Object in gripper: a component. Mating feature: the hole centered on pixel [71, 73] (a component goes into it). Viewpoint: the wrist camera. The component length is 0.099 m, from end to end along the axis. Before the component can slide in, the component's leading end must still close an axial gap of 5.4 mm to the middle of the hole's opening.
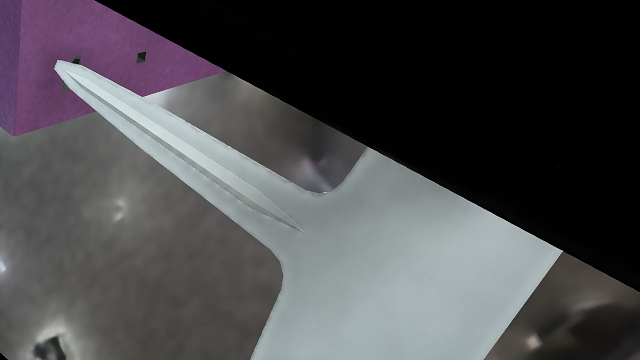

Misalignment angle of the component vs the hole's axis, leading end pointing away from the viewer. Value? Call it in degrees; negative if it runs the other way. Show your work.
Leading end at (57, 64)
50 mm back along its center line: (253, 197)
If it were straight, that would be at (246, 197)
The difference has a component of 6.8 px away from the viewer
At about 1.99 px/mm, that's 6.8 / 1.99 = 3.4 mm
Its back end leans asin(3.4 / 50) = 4° that way, so its leading end points toward the viewer
=> -4
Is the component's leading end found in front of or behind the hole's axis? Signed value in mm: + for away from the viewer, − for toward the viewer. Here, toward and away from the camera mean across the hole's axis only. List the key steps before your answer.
Leading end at (57, 64), hole at (71, 73)
Gap along the axis ≈ 5.4 mm
Pushed straight in, it lands at (39, 52)
Its miss has a component of 38.0 px toward the viewer
Scale that way ≈ 3.49 px/mm
Offset = 38.0 / 3.49 = 10.9 mm
=> -10.9
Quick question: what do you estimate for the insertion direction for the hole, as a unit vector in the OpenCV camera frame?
[-0.80, -0.53, 0.28]
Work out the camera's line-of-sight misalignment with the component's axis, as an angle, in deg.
52
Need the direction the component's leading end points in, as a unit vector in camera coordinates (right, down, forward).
[-0.82, -0.53, 0.21]
